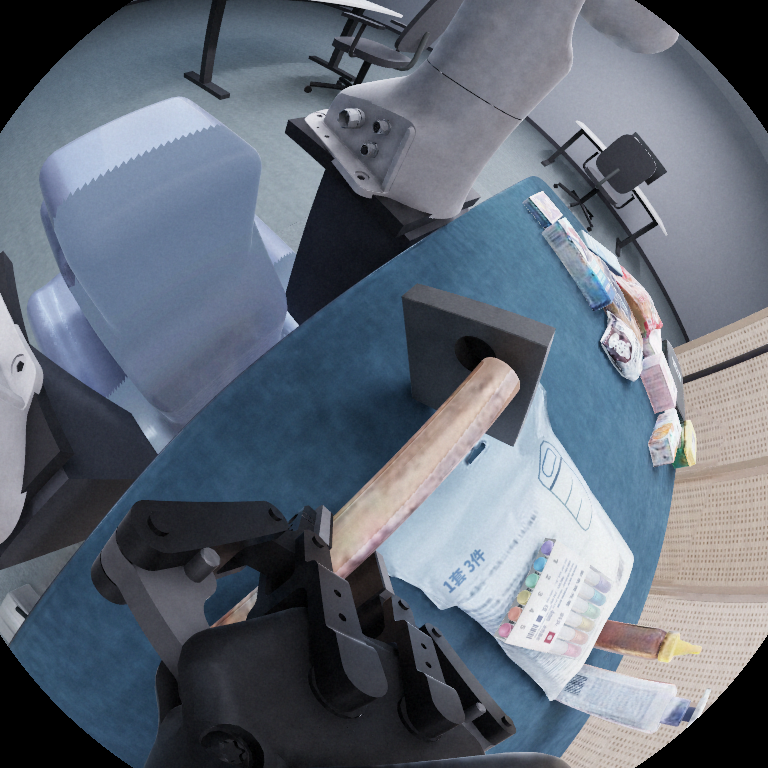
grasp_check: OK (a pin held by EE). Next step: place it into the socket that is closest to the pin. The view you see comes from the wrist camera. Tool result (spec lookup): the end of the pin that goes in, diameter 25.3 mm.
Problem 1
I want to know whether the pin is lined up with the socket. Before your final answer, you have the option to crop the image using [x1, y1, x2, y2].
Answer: [350, 290, 590, 530]
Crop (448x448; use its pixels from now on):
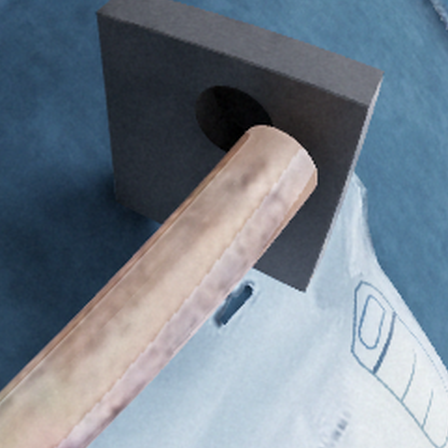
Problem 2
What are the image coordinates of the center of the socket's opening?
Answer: (233, 123)
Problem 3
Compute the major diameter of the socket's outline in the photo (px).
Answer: 89 px
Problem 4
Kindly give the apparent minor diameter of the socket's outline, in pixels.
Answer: 60 px
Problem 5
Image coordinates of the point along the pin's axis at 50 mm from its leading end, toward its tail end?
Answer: (171, 286)
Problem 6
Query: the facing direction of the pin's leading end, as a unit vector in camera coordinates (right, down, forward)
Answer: [0.70, -0.69, 0.21]
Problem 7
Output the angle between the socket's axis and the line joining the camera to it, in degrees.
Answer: 47°
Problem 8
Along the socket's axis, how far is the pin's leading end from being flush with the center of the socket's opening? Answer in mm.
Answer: 6.4 mm
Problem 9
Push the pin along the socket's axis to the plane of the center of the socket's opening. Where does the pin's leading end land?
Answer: (292, 141)
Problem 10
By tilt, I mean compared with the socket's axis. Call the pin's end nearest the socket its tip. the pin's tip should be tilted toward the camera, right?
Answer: no
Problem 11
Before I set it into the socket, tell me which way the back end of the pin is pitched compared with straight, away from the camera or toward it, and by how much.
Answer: Away from the camera by 15°
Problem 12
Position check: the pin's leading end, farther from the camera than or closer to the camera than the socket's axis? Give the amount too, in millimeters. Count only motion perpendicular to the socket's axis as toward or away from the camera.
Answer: closer, 7.9 mm
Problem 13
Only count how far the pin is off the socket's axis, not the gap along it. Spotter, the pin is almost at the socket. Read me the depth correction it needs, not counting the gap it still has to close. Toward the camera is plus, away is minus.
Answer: -7.9 mm
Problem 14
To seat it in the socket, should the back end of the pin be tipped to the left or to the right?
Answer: right
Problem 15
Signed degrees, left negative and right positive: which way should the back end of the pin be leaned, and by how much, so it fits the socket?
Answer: +6°
